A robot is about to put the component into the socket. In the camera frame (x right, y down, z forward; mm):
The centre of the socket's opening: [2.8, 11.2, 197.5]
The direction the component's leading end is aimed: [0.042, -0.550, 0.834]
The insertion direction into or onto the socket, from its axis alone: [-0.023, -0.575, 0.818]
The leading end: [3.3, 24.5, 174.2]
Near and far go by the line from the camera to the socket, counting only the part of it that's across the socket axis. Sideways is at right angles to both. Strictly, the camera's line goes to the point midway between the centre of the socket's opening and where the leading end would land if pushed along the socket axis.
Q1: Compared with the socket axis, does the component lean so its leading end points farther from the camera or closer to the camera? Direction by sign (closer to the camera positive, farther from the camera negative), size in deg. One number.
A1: -2
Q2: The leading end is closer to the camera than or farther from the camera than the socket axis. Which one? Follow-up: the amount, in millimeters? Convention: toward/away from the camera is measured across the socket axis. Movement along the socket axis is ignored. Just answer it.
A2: 2 mm closer
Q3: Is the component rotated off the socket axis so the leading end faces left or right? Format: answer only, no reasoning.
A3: Right
